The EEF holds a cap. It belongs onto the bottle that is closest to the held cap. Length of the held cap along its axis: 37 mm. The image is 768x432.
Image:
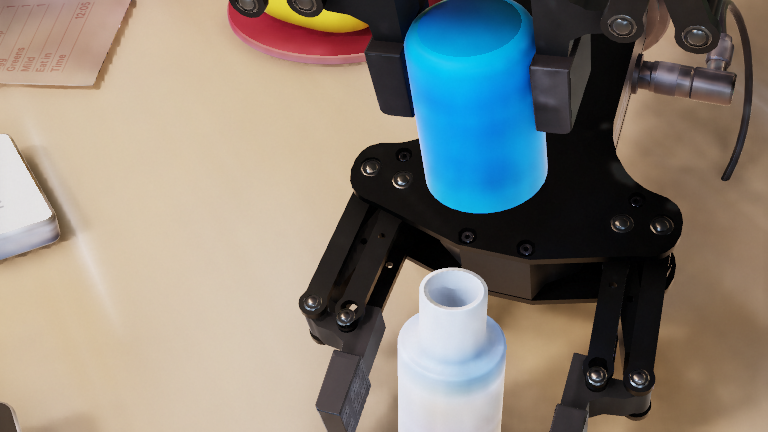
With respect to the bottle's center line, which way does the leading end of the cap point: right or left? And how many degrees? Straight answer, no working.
Right, 7°
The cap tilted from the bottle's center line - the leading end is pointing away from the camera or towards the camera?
Away
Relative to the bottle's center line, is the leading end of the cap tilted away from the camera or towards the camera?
Away
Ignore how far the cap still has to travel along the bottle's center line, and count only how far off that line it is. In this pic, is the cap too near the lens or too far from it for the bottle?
Too near
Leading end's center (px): (486, 170)
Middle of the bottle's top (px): (453, 289)
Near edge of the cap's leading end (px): (485, 213)
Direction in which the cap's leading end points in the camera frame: [0.15, 0.71, 0.69]
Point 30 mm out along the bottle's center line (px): (456, 186)
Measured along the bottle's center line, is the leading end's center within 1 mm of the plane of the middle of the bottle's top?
No
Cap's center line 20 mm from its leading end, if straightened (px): (490, 90)
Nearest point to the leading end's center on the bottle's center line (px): (457, 165)
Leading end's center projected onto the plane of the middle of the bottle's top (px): (479, 295)
